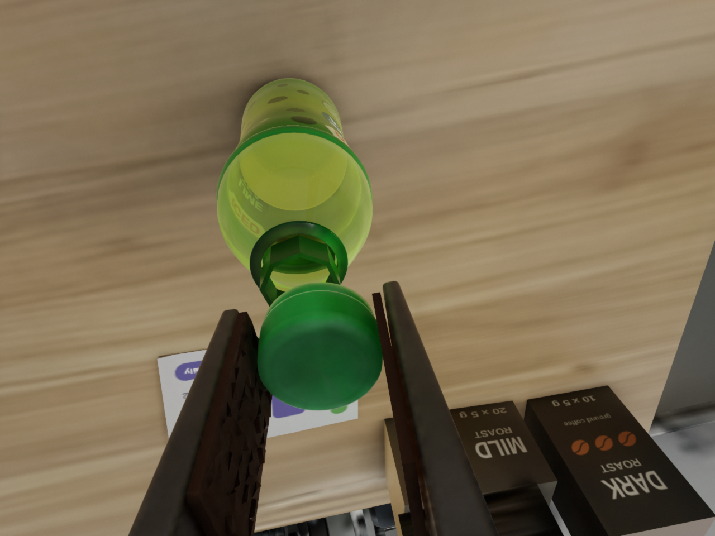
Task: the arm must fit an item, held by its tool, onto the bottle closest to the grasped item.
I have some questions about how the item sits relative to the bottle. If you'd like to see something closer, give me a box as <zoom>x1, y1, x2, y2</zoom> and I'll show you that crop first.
<zoom>170, 210, 390, 430</zoom>
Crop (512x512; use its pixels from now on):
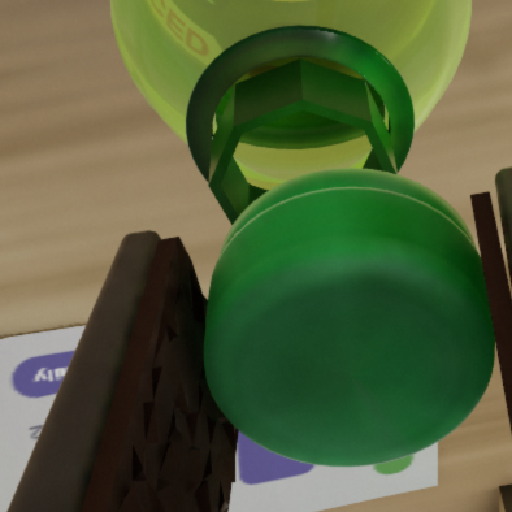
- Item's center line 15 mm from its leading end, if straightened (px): x=359, y=371
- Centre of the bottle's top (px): x=304, y=182
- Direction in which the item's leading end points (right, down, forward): [-0.08, -0.52, 0.85]
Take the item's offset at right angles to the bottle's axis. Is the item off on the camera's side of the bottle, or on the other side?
the camera's side
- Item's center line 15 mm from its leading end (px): x=351, y=372
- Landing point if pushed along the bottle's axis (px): x=337, y=164
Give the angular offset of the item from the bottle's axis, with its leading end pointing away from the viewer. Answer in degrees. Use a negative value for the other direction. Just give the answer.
0
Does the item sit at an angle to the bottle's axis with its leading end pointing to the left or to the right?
Right
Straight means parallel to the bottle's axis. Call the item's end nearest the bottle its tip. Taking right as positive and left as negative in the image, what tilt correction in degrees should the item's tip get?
-3°
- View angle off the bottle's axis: 34°
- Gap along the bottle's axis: 23.1 mm
